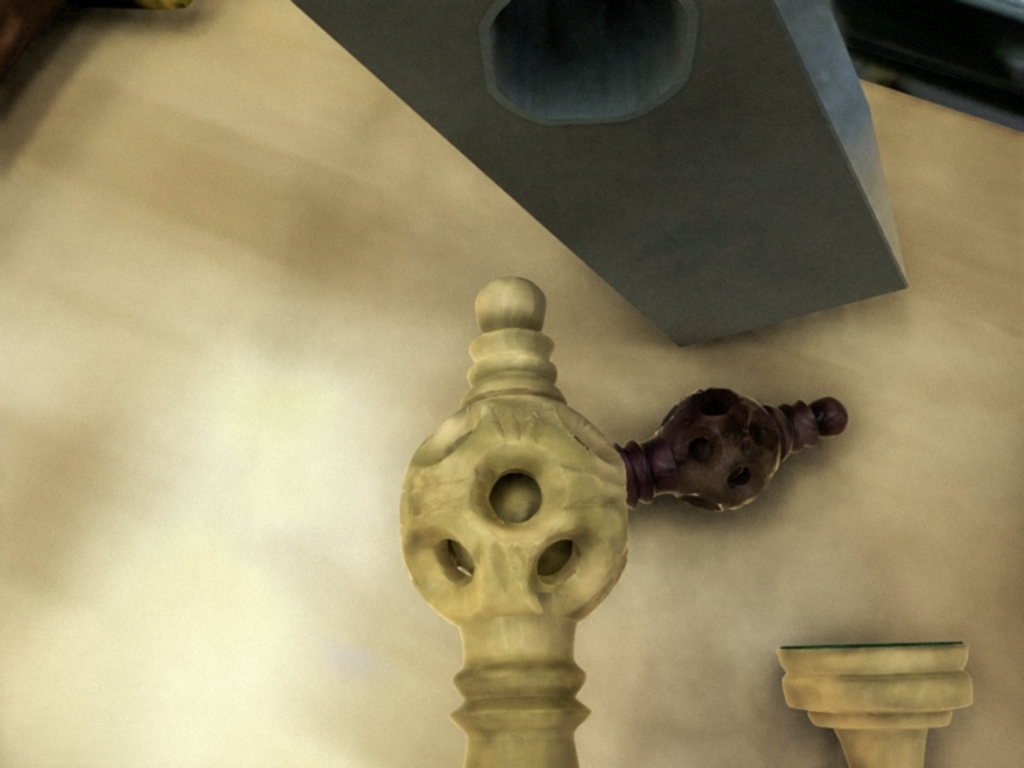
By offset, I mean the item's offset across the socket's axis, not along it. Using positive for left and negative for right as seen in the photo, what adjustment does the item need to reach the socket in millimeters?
-9.7 mm
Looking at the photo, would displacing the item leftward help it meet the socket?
No
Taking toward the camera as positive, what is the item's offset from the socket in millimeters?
-1.7 mm
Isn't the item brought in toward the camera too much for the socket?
No
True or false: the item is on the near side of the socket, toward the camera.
False
